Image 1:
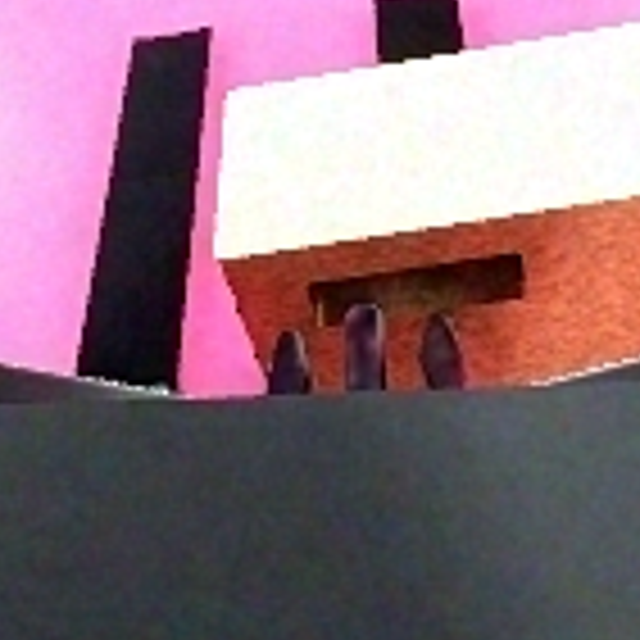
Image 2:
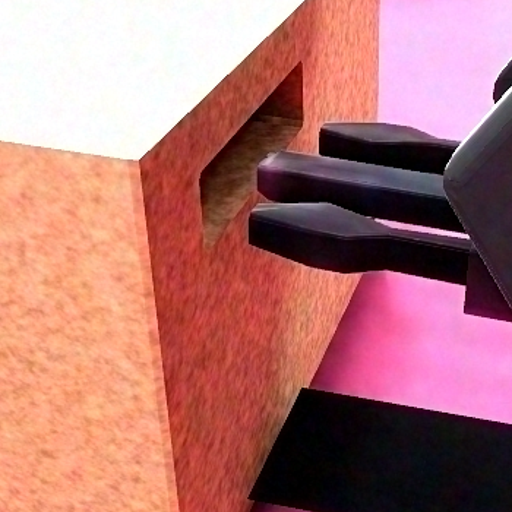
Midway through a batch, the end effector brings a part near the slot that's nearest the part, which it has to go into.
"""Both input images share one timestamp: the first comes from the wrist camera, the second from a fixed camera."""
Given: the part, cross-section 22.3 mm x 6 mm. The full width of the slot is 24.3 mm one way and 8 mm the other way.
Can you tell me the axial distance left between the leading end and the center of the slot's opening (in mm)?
2.9
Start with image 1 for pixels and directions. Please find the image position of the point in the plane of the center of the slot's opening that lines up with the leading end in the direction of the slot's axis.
(363, 292)
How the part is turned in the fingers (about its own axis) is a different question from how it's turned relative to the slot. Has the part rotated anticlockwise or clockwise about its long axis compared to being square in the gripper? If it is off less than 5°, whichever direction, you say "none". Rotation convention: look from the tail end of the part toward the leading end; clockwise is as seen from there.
Anticlockwise
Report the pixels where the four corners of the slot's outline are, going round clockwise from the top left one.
(304, 284), (521, 251), (528, 297), (319, 328)
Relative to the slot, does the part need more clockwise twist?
No.
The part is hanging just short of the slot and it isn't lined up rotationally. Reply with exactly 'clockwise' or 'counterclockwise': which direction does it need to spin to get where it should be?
counterclockwise
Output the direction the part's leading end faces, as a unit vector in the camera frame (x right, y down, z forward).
[-0.04, -0.68, 0.74]
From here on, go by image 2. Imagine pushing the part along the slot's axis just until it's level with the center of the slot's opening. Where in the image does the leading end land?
(231, 168)
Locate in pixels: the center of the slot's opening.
(258, 146)
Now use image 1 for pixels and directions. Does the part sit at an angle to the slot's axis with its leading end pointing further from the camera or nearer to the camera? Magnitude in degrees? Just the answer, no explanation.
1° nearer
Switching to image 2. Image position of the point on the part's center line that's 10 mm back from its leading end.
(373, 191)
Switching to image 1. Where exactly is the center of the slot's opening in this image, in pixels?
(417, 291)
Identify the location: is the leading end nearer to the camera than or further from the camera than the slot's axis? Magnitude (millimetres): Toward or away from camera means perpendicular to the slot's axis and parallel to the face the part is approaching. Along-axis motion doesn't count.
0.3 mm nearer
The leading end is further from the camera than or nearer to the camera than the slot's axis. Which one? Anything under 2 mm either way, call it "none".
none
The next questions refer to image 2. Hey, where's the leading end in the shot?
(263, 172)
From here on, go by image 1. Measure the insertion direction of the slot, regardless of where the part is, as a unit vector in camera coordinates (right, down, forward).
[-0.04, -0.66, 0.75]
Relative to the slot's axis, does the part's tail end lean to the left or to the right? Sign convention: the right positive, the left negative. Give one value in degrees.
0
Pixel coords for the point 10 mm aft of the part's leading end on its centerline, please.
(366, 387)
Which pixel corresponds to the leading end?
(364, 312)
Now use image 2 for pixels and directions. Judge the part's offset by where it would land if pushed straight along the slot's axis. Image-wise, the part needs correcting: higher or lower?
Higher
